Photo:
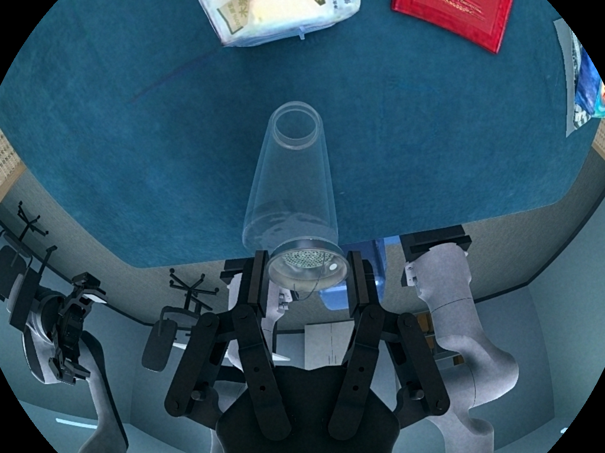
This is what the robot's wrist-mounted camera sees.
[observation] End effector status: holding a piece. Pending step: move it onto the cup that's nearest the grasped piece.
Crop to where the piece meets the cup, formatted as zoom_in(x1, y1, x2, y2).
zoom_in(220, 130, 460, 370)
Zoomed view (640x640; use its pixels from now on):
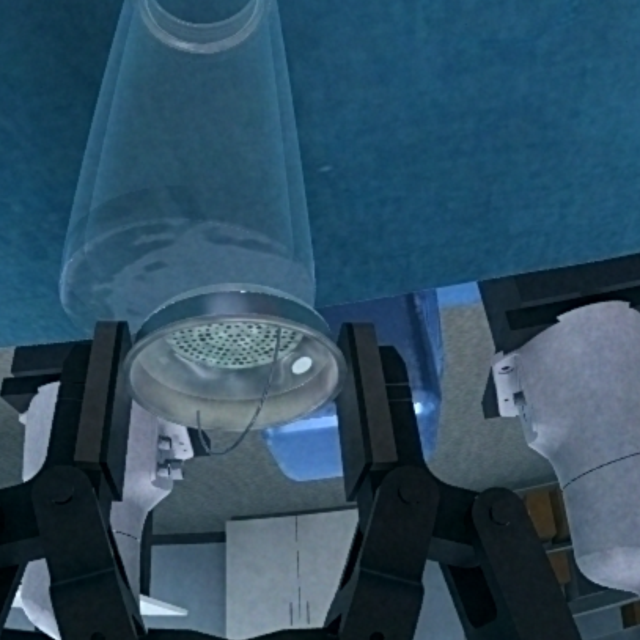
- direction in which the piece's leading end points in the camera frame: [0.00, -0.75, 0.67]
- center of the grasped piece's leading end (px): (233, 329)
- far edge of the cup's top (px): (188, 367)
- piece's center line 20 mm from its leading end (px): (234, 402)
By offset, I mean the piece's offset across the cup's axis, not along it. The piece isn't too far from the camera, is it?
No, it isn't.
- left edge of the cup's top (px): (59, 302)
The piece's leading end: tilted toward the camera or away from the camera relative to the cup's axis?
away
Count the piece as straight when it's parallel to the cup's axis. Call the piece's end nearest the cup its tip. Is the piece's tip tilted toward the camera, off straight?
No.
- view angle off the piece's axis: 55°
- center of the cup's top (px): (186, 305)
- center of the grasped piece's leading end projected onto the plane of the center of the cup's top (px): (233, 297)
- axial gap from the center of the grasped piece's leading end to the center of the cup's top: 9.6 mm
